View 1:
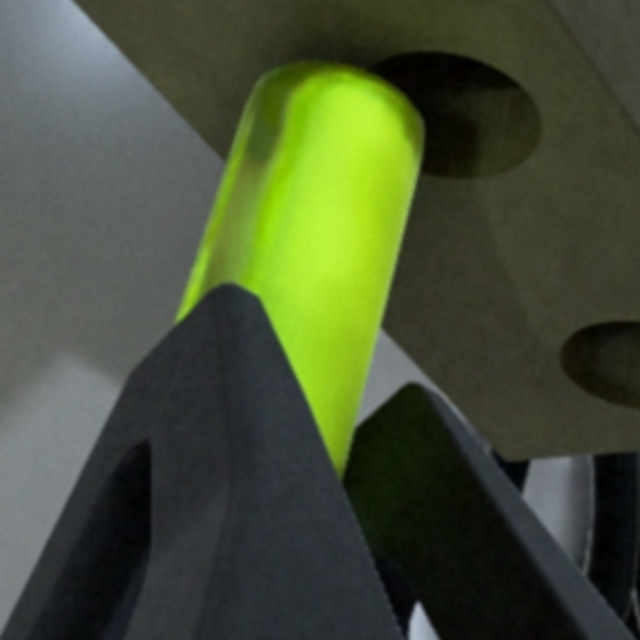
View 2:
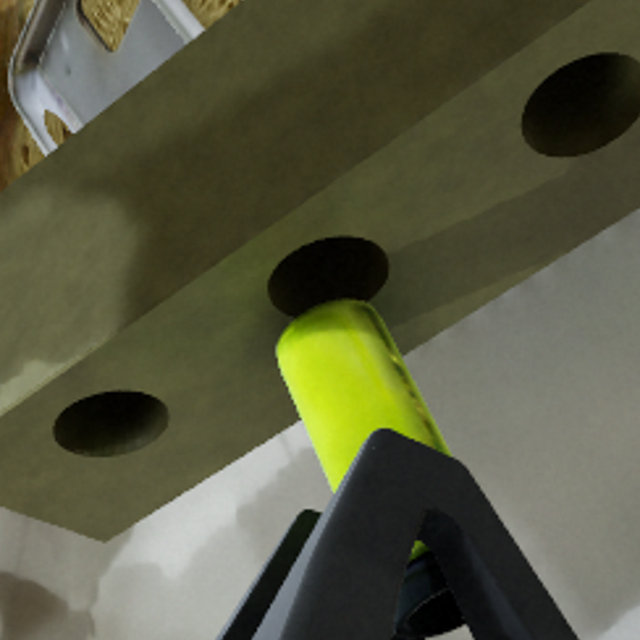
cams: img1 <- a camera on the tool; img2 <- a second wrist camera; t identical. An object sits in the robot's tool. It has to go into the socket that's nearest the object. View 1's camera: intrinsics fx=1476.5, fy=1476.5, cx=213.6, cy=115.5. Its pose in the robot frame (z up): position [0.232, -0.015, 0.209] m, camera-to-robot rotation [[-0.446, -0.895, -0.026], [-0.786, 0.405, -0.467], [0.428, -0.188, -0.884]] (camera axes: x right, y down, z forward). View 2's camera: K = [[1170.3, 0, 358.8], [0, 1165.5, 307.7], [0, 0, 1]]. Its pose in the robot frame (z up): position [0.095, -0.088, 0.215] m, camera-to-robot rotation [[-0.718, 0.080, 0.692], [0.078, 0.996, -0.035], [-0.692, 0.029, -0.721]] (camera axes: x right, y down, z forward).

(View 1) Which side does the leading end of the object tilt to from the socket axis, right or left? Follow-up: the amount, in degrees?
0°
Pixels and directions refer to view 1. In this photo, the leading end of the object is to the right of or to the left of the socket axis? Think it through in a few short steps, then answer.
Leading end at (340, 108), socket at (444, 118)
Gap along the axis ≈ 2.2 mm
Pushed straight in, it lands at (345, 91)
Its miss has a component of 102.8 px left
Scale that way ≈ 10.38 px/mm
Offset = 102.8 / 10.38 = 9.9 mm
So: Left
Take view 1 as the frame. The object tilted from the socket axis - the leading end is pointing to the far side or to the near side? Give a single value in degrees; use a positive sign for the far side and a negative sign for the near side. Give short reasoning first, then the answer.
If it were straight, the object would be seen about 51° from end-on
It's seen about 58° from end-on
Its rear end leans 58 - 51 = 7° to the far side, so its leading end points to the near side
So: -7
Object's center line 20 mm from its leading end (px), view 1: (287, 290)
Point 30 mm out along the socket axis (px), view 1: (383, 384)
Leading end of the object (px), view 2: (325, 332)
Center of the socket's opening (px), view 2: (329, 279)
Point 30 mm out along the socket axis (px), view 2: (381, 445)
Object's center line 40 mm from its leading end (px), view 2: (430, 553)
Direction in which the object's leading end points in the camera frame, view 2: [-0.37, -0.74, 0.56]
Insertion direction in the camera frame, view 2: [-0.25, -0.76, 0.60]
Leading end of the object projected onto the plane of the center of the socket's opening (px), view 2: (322, 321)
